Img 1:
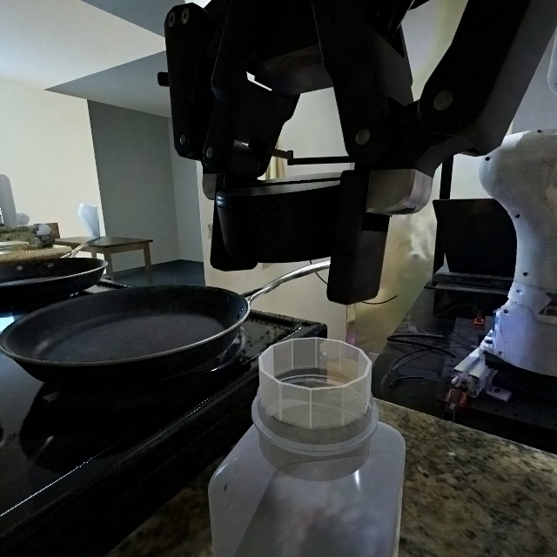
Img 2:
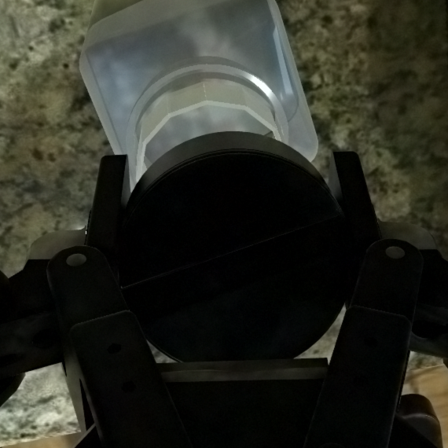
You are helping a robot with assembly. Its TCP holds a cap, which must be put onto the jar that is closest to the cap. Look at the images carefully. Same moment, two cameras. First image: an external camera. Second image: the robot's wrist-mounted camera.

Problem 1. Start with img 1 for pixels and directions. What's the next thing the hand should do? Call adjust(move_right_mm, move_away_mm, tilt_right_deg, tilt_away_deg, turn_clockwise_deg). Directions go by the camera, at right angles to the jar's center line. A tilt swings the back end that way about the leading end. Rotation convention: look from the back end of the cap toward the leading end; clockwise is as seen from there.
adjust(6.3, 6.1, 5, 9, 0)
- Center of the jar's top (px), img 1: (313, 359)
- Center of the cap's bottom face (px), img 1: (297, 239)
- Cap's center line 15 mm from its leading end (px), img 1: (293, 198)
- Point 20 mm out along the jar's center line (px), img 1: (314, 313)
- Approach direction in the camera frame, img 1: [0.02, 0.97, 0.23]
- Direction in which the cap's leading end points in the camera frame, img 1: [0.12, 0.92, 0.36]
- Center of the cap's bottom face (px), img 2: (231, 235)
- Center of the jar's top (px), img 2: (213, 171)
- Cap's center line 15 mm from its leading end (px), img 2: (235, 259)
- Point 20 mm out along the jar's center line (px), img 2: (217, 203)
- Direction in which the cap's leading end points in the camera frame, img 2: [-0.09, -0.23, 0.97]
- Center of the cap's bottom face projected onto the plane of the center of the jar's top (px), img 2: (216, 145)
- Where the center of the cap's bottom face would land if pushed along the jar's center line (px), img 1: (298, 366)
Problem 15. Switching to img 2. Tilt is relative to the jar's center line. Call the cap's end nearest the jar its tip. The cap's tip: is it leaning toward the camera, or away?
away
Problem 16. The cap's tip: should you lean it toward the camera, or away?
toward
